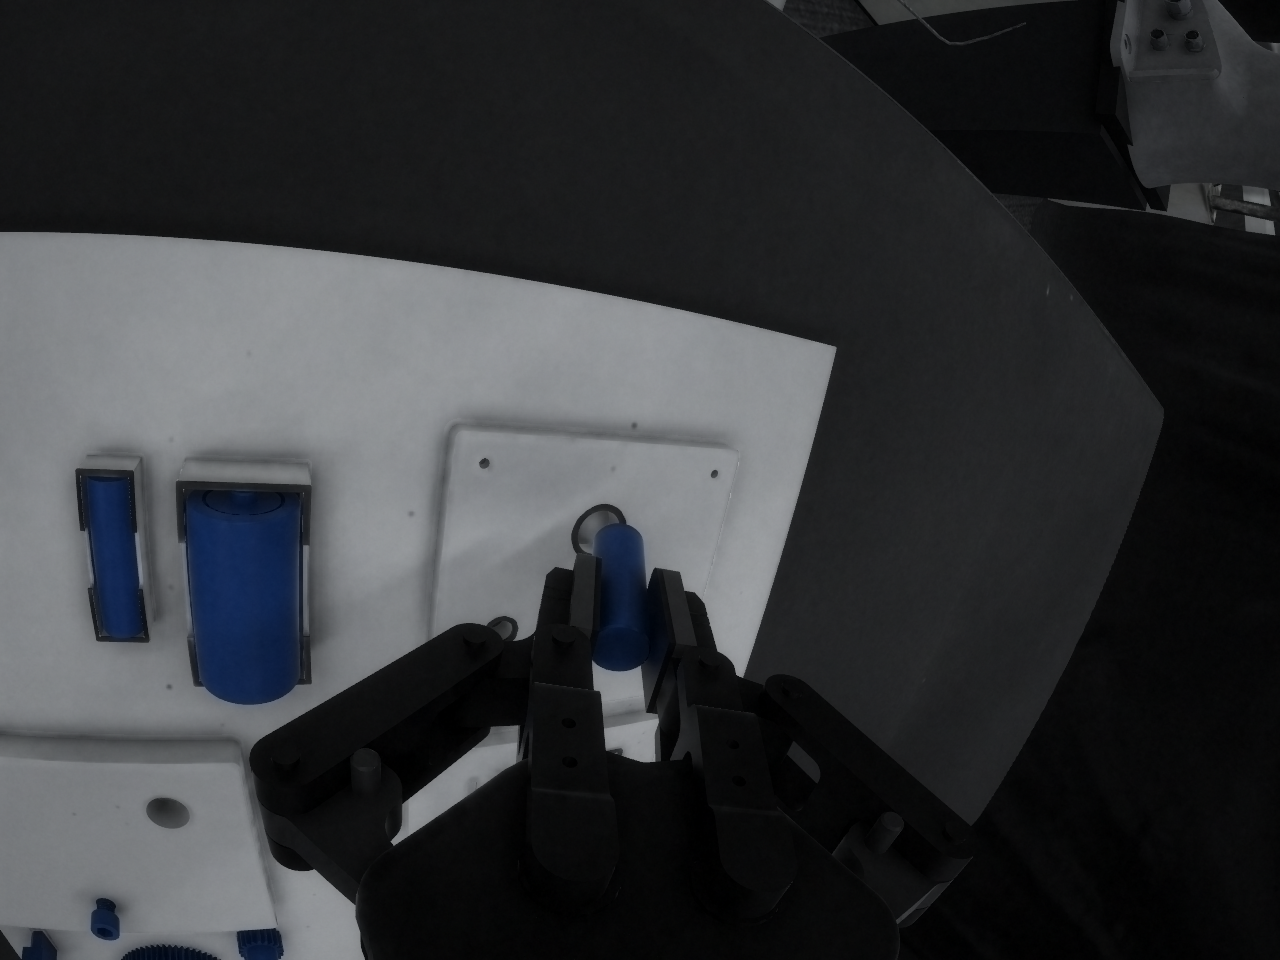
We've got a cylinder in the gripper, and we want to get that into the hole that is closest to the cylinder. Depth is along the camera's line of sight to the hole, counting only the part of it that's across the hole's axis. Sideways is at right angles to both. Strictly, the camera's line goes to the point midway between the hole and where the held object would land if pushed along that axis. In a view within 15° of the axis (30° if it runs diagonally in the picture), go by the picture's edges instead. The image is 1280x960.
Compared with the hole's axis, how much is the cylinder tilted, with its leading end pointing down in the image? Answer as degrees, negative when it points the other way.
-24
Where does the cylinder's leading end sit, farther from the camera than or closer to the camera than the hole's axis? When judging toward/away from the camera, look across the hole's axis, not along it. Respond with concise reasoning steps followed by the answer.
Leading end at (618, 544), hole at (599, 532)
Gap along the axis ≈ 23.3 mm
Pushed straight in, it lands at (586, 516)
Its miss has a component of 20.6 px closer to the camera
Scale that way ≈ 2.34 px/mm
Offset = 20.6 / 2.34 = 8.8 mm
So: closer
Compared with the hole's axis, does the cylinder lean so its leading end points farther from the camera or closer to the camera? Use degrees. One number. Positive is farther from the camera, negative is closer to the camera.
16
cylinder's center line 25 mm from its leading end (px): (618, 591)
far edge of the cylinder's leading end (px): (633, 560)
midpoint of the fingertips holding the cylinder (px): (620, 604)
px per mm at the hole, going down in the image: 2.8
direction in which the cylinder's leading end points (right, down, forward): [-0.03, -0.45, 0.89]
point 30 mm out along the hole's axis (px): (641, 570)
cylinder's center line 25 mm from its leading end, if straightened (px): (659, 579)
